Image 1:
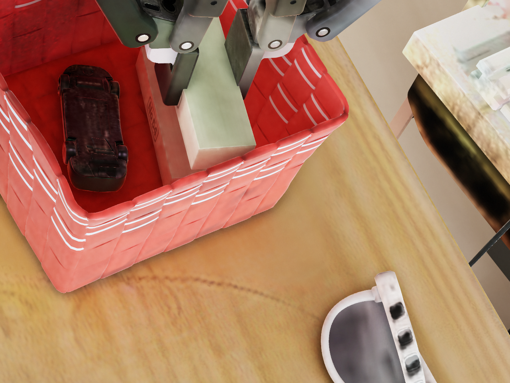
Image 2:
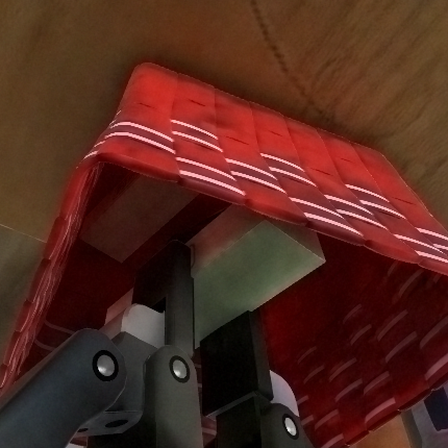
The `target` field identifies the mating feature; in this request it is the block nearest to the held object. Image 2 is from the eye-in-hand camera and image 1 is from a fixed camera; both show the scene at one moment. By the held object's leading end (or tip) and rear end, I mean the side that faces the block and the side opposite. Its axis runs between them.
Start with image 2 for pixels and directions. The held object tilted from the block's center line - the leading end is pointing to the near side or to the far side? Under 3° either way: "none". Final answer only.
none
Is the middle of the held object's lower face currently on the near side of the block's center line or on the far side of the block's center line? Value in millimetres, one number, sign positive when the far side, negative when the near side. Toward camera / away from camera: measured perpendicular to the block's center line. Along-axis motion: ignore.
-14.6
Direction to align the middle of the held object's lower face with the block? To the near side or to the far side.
far side
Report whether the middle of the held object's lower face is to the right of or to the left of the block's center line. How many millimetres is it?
right, 21.8 mm
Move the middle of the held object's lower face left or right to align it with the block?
left
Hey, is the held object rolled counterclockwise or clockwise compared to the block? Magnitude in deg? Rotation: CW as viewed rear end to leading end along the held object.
counterclockwise, 1°
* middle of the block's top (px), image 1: (181, 108)
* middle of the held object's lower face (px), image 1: (198, 92)
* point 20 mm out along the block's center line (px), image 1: (191, 83)
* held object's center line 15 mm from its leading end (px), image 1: (206, 70)
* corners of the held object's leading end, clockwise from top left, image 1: (152, 22), (205, 21), (247, 165), (190, 170)
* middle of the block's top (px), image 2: (148, 206)
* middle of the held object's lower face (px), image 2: (201, 269)
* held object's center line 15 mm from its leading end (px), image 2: (202, 308)
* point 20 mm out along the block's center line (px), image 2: (143, 238)
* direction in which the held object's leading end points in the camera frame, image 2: [0.03, -0.55, 0.84]
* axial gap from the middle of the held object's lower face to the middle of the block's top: 47.9 mm
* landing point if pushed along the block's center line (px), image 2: (200, 182)
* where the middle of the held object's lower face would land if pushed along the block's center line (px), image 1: (174, 154)
